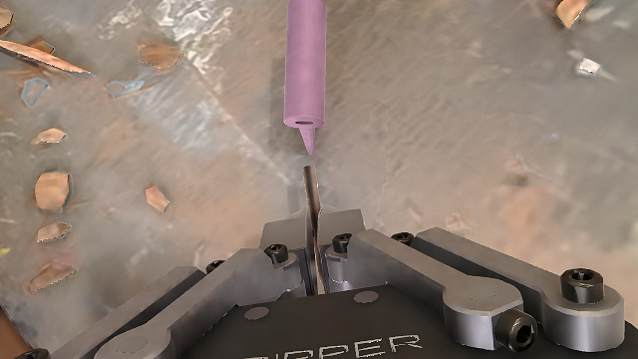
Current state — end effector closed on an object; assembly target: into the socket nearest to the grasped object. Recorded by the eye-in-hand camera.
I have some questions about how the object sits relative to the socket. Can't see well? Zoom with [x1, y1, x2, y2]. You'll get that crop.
[190, 90, 370, 270]
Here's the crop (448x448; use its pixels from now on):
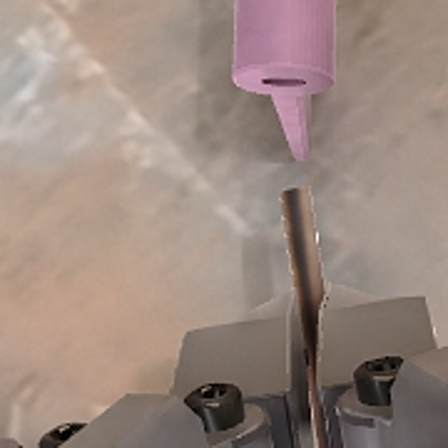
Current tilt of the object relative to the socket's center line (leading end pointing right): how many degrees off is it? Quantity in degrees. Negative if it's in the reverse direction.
-10.0
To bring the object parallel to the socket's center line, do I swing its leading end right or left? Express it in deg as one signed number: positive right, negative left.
10.0
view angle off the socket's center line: 73.5 degrees
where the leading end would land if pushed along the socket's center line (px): (296, 97)
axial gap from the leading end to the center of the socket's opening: 13.9 mm
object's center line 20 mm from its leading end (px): (316, 322)
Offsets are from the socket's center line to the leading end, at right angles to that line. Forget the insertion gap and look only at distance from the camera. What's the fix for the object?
Move it toward the camera.
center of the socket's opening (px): (283, 82)
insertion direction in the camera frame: [0.02, -0.98, 0.18]
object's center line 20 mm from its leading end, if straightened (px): (291, 324)
